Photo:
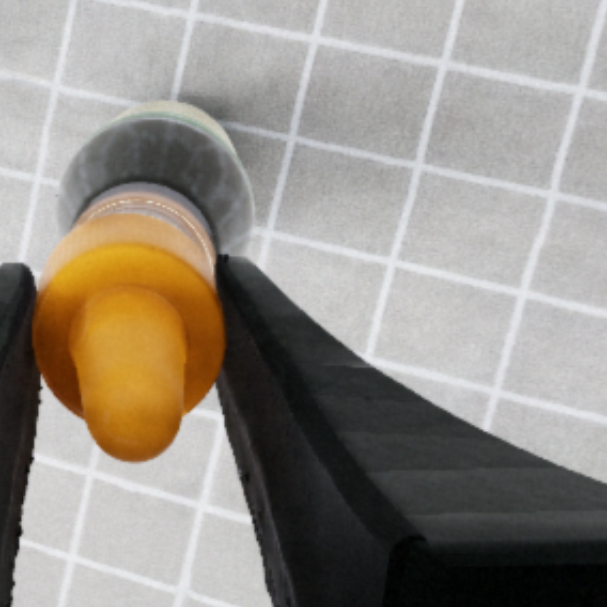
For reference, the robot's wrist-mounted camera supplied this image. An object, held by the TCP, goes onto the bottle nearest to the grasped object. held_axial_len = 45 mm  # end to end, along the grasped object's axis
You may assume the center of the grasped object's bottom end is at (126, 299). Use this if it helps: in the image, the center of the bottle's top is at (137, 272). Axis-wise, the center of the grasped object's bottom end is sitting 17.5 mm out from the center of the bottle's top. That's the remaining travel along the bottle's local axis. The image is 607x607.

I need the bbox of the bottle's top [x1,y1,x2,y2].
[74, 208, 201, 334]
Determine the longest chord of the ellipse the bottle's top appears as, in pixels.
130
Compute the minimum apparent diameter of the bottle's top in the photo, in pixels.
123
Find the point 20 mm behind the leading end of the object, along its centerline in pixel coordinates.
(129, 344)
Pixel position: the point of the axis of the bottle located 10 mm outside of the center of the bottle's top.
(132, 288)
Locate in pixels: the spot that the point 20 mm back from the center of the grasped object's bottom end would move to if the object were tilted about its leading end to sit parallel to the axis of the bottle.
(113, 345)
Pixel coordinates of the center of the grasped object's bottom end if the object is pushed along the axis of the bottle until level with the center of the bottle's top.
(134, 270)
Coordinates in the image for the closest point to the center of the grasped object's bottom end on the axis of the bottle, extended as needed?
(129, 301)
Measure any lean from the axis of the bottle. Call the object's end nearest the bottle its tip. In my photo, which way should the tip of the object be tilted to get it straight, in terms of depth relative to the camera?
Toward the camera
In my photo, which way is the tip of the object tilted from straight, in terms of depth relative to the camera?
Away from the camera
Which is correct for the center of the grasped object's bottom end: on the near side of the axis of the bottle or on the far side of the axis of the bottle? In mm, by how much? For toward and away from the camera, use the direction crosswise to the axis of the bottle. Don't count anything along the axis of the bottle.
0 mm
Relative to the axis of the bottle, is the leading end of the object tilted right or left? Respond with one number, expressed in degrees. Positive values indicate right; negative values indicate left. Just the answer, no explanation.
-6
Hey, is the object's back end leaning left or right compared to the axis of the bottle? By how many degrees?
6° right
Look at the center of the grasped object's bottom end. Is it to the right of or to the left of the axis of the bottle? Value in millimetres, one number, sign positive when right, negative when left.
-1
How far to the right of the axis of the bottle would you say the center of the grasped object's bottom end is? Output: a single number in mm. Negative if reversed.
-1
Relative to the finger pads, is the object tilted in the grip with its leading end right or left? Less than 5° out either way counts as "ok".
ok
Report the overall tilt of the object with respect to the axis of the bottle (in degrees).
7
